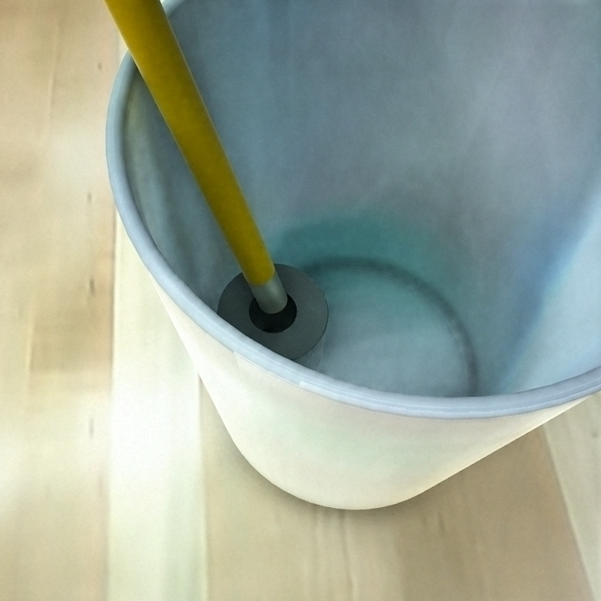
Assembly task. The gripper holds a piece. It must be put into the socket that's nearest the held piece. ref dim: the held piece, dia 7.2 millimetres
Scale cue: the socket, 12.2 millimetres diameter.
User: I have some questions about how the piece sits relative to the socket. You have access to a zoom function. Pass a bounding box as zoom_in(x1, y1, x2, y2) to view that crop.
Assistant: zoom_in(230, 230, 350, 350)
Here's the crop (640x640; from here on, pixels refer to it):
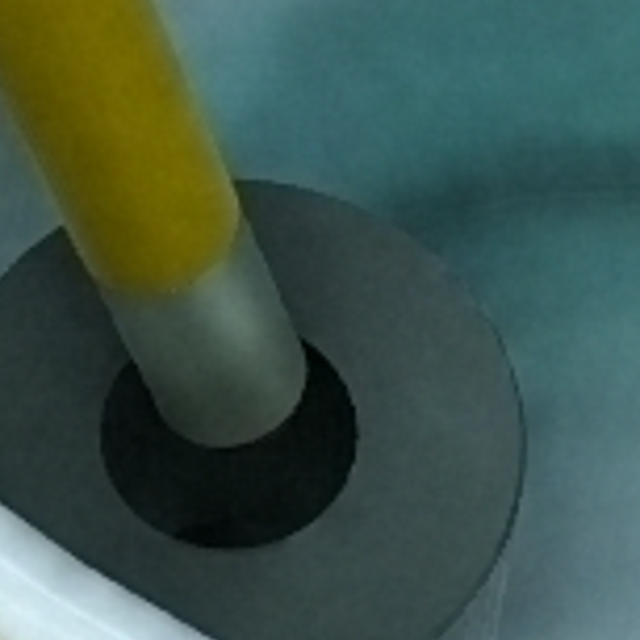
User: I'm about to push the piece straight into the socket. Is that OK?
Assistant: No. Swing the piece's rear end 14° to the right and 5° toward the viewer, pivoting on its bottom. Then slide it straight in.
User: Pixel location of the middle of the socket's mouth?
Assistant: (229, 431)
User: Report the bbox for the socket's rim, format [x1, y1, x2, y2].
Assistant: [100, 318, 357, 549]
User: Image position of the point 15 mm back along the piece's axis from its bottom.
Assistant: (157, 223)
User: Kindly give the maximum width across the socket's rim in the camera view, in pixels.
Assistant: 258 px
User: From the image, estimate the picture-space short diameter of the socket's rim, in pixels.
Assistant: 230 px
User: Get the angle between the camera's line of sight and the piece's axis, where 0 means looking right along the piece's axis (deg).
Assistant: 34°
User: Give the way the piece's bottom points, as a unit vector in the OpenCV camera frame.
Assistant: [0.21, 0.51, 0.83]
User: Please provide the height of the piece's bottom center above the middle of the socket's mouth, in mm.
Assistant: 3.6 mm
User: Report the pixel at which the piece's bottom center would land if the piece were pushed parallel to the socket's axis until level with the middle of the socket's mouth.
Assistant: (241, 435)
